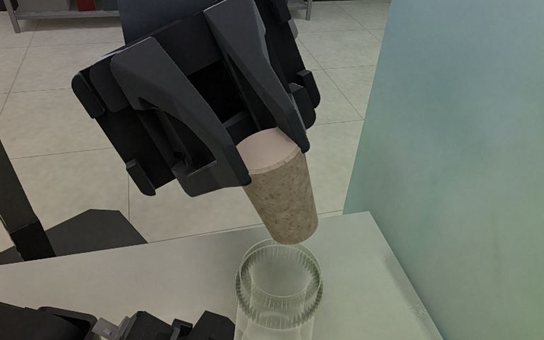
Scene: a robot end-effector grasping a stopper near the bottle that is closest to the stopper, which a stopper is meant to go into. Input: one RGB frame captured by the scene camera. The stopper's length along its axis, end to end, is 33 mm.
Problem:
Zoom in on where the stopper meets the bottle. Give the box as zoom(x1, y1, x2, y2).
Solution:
zoom(140, 80, 400, 340)
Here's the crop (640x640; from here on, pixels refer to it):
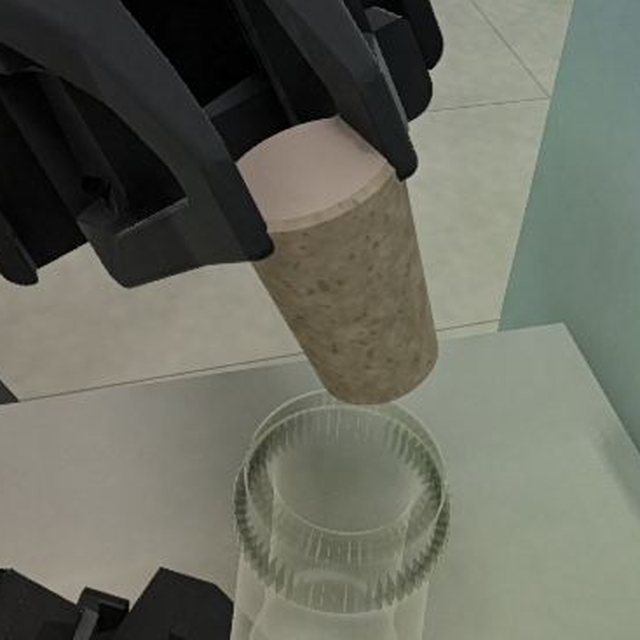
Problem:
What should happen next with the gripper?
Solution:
Tilt the stopper's top 21 degrees to the right and 2 degrees nearer to the camera, pivoting on its lower end. Move the stopper 2.9 mm to the left and 8.0 mm nearer to the camera. Then slide it straight in.
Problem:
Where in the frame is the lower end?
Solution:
(380, 363)
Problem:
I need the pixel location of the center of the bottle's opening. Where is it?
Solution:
(346, 460)
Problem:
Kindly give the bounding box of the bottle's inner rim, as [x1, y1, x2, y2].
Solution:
[267, 398, 425, 530]
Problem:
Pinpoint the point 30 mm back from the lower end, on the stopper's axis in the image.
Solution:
(313, 189)
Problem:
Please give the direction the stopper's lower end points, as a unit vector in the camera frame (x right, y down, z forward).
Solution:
[0.30, 0.78, 0.55]
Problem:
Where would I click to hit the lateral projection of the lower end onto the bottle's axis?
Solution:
(353, 405)
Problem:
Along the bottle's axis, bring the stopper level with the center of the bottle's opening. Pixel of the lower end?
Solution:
(372, 418)
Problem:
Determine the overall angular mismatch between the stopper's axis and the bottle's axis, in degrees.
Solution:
21 degrees
